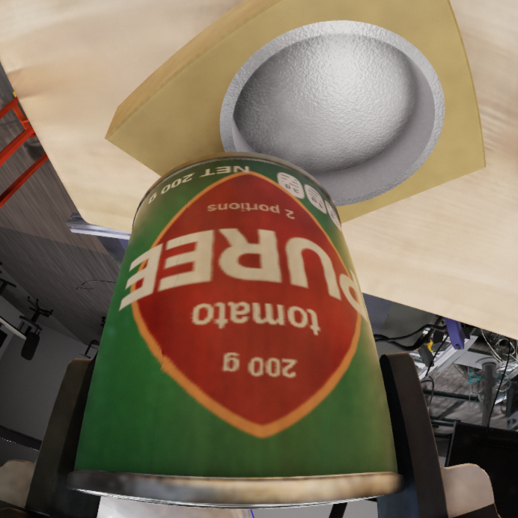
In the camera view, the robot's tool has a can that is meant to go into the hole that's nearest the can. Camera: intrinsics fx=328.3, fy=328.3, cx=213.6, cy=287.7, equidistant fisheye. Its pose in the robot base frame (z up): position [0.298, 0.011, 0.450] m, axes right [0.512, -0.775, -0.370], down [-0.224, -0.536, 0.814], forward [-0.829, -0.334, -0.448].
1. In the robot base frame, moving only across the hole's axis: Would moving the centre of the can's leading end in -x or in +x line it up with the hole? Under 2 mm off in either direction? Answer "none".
+x
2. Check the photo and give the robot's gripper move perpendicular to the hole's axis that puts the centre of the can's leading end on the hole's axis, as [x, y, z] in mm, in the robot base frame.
[39.1, -10.9, -10.5]
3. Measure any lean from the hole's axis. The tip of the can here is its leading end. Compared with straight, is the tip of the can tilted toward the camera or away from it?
The tip is tilted 12° away from the camera.
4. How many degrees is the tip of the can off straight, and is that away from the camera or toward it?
12°, away from the camera
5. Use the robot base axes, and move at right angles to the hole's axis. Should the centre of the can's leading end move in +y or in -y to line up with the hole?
-y
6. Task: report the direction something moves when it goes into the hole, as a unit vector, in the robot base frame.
[-0.16, 0.31, -0.94]
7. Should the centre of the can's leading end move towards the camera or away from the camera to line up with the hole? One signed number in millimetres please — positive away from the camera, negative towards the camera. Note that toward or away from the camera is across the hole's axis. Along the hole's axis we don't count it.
-16.1
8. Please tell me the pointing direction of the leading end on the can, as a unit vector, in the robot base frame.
[-0.32, 0.18, -0.93]
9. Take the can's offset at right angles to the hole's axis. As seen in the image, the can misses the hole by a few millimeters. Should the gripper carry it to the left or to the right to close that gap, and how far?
To the right, 38.7 mm
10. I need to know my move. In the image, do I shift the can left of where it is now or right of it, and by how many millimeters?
Right of it, 38.7 mm
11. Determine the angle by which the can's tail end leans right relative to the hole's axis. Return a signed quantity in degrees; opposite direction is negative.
2
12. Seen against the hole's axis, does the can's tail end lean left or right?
right
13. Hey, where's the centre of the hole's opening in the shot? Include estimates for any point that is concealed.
(338, 131)
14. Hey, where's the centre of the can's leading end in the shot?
(236, 244)
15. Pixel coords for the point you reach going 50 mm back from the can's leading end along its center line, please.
(237, 396)
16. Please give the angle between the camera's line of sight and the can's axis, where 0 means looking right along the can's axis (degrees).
44°
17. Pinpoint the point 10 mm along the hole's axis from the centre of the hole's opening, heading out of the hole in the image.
(346, 151)
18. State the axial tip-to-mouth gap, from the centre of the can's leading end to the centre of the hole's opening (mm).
27.9 mm
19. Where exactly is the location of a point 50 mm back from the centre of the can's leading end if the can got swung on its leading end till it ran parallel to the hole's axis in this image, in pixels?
(238, 406)
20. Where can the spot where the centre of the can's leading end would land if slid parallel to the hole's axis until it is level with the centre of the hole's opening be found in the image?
(235, 182)
